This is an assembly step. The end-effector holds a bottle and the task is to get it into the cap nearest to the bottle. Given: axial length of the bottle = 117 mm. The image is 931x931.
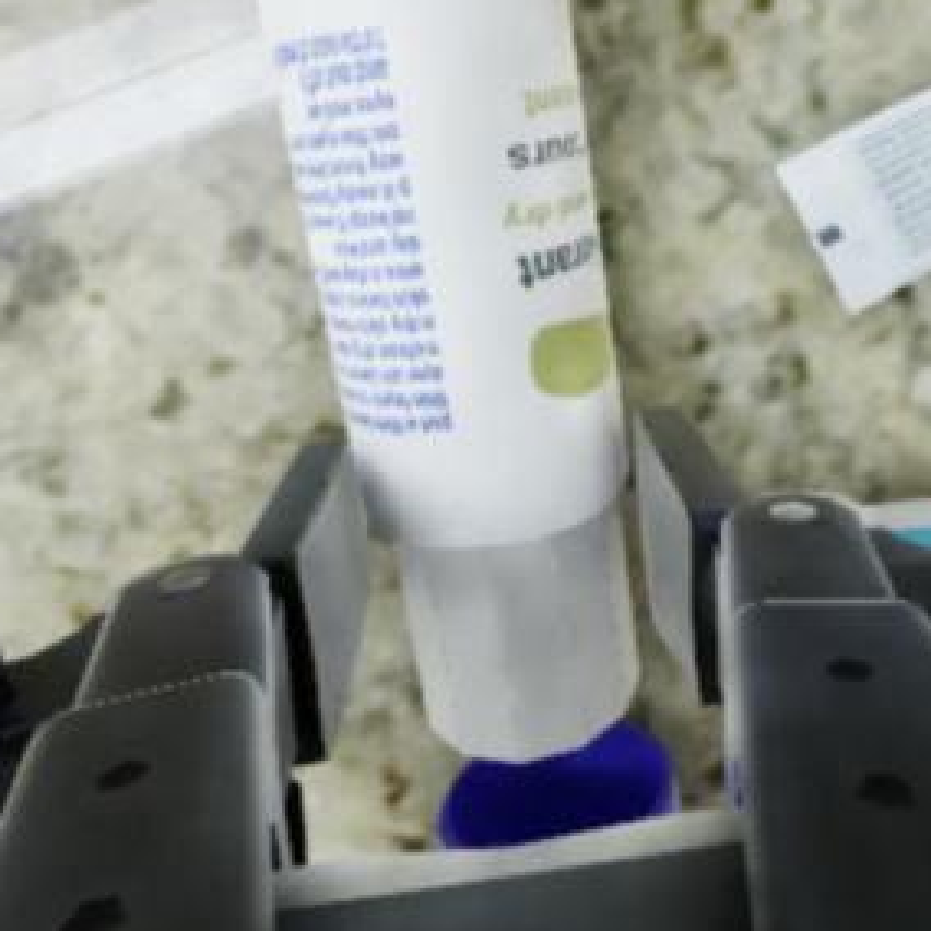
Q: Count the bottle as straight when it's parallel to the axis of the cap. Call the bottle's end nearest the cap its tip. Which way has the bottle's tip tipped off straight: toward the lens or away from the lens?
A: Away from the lens, by 10.2°.
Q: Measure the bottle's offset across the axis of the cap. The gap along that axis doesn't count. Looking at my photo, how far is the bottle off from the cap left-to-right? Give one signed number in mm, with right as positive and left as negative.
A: -0.8 mm
